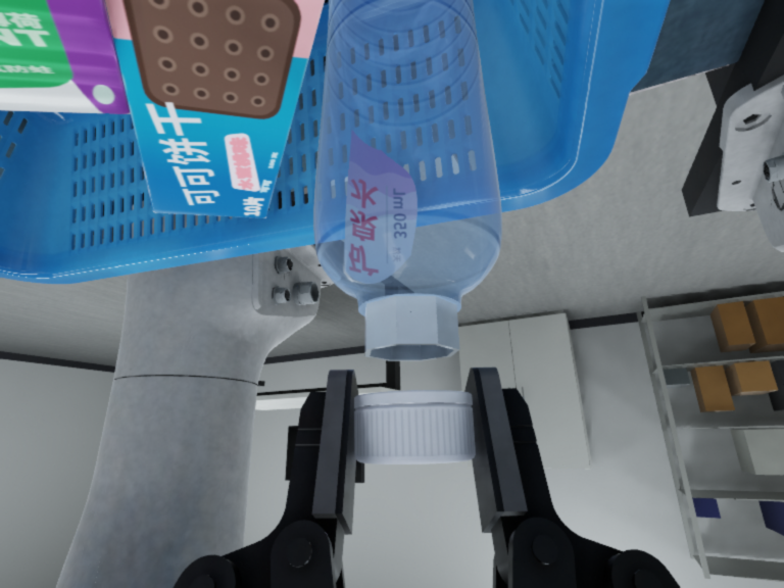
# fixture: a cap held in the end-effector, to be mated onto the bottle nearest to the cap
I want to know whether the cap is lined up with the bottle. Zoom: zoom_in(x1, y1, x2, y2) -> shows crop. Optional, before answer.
zoom_in(320, 320, 490, 490)
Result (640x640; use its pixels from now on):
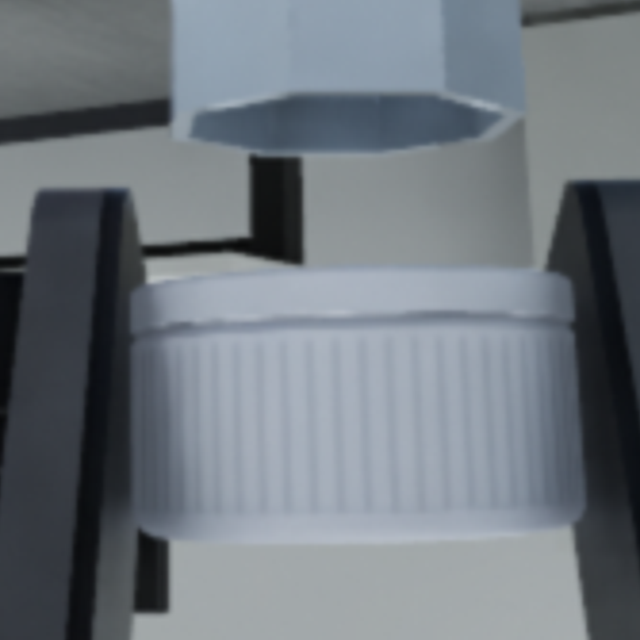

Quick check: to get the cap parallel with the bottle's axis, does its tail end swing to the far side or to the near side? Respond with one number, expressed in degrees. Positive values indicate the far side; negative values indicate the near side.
0

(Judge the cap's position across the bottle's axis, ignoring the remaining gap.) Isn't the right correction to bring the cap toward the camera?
Yes

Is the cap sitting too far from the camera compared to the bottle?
Yes

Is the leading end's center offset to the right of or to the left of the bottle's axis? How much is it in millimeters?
0 mm

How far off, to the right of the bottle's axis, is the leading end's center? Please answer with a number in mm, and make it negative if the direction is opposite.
0

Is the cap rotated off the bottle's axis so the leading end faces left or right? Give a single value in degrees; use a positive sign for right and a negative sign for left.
0

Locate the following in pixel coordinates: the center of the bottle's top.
(344, 126)

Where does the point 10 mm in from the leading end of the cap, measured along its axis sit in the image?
(354, 427)

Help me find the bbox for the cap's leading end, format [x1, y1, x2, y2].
[130, 264, 570, 305]

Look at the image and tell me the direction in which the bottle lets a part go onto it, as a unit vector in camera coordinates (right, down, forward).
[-0.02, -0.95, 0.32]

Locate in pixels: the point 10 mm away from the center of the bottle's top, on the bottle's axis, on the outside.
(348, 262)

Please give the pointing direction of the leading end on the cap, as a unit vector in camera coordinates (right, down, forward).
[-0.02, -0.95, 0.32]

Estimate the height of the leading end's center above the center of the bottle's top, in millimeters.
11

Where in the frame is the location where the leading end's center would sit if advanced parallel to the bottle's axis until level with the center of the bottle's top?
(344, 136)

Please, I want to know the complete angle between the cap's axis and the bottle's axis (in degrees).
0
